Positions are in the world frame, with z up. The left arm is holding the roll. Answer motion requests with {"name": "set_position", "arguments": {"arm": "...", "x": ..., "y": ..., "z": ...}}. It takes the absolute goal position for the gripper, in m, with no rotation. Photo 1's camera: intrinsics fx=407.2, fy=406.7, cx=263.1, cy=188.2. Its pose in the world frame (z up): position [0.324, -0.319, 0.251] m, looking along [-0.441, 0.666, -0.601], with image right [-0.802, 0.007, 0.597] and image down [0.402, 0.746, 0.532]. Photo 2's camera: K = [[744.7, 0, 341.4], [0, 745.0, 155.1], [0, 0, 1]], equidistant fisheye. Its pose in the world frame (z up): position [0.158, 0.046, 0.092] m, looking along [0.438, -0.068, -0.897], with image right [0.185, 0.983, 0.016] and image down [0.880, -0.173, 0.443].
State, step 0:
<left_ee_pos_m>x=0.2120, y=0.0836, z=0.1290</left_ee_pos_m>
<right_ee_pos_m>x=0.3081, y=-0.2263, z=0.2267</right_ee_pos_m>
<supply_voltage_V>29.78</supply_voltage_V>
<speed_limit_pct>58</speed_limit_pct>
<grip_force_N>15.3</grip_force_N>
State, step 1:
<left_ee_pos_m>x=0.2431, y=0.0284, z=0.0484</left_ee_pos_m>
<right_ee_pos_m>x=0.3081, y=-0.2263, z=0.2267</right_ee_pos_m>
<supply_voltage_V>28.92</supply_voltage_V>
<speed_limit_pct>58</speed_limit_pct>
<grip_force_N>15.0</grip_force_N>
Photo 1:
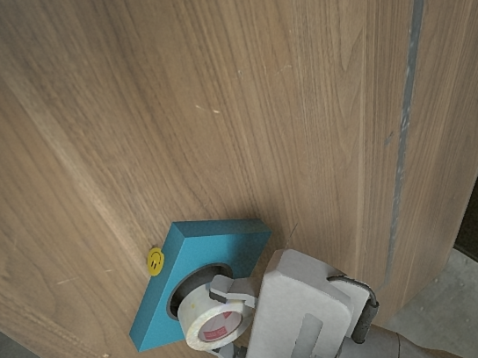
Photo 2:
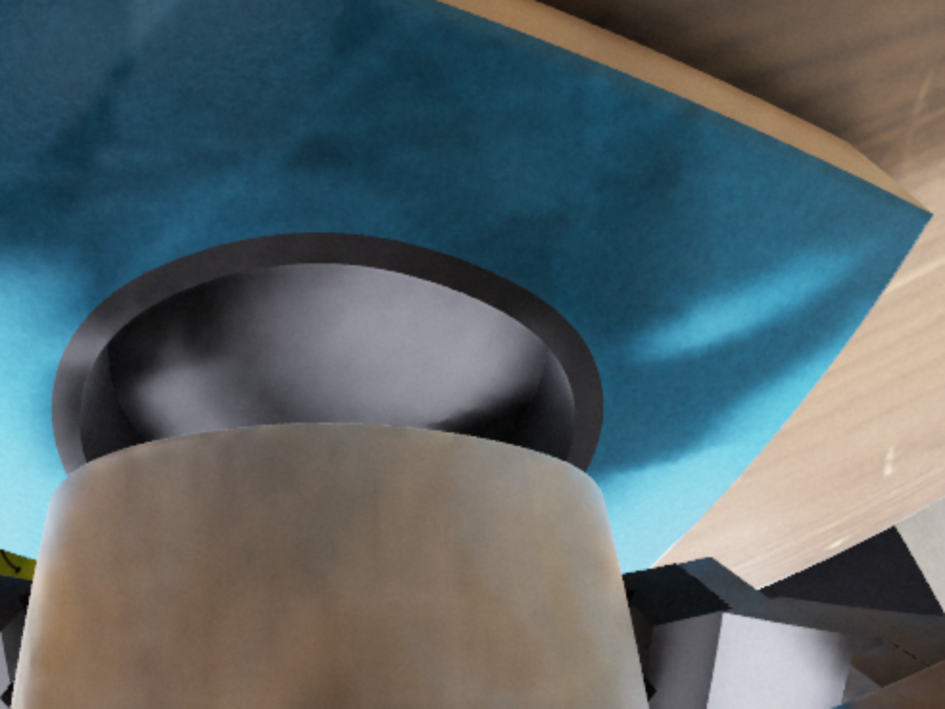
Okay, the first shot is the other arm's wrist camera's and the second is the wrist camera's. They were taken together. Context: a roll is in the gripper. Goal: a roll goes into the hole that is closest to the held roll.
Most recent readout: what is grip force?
15.0 N

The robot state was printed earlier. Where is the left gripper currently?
x=0.2431, y=0.0284, z=0.0484

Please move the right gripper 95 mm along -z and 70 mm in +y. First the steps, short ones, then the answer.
Now at x=0.3081, y=-0.2263, z=0.2267
Move by x=0.0000, y=0.0700, z=-0.0950
x: 0.3081 + 0.0000 = 0.3081
y: -0.2263 + 0.0700 = -0.1563
z: 0.2267 - 0.0950 = 0.1317
Answer: {"name": "set_position", "arguments": {"arm": "right", "x": 0.3081, "y": -0.1563, "z": 0.1317}}
